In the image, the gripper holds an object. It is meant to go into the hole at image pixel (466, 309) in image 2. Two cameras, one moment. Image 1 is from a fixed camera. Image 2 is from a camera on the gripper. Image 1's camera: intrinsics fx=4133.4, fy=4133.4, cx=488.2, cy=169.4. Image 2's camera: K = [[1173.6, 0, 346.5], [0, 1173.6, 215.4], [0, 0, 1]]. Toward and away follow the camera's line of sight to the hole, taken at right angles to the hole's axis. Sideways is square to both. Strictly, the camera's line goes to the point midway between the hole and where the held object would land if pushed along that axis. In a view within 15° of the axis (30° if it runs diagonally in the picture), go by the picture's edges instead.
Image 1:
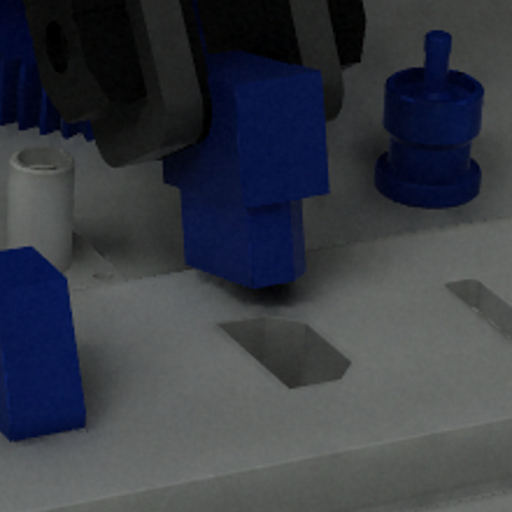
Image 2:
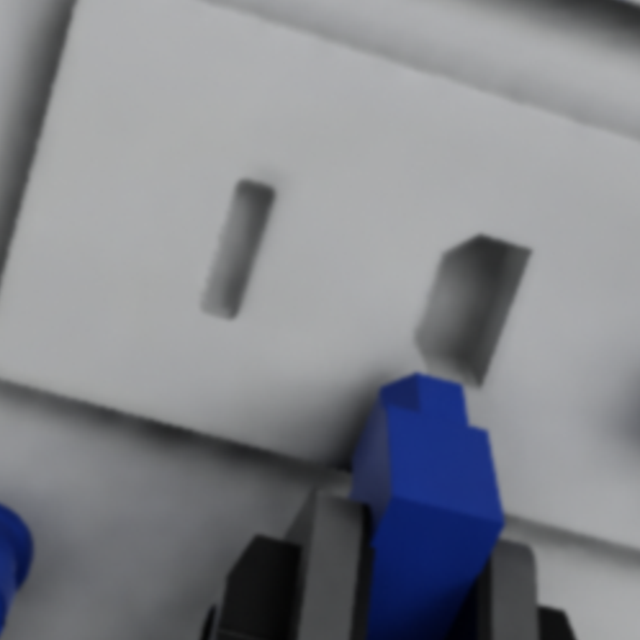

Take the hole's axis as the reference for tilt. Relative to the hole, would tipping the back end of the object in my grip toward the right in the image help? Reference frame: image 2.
Yes

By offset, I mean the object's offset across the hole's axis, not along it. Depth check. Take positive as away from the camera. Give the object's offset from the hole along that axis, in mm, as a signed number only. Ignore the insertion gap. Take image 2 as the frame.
+10.8

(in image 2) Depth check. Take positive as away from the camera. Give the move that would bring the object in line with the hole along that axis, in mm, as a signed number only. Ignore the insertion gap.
-10.8

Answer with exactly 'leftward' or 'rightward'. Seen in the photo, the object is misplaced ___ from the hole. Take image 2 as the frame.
leftward

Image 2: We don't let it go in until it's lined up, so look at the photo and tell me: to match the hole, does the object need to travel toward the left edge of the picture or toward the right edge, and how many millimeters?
Toward the right edge, 12.8 mm

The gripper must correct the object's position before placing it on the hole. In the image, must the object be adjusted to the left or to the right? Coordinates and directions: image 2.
To the right

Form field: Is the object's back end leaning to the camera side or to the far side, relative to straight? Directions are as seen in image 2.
The back end leans 11° to the far side.

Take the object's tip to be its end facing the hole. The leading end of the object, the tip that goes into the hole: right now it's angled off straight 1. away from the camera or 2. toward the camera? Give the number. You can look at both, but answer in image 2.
2
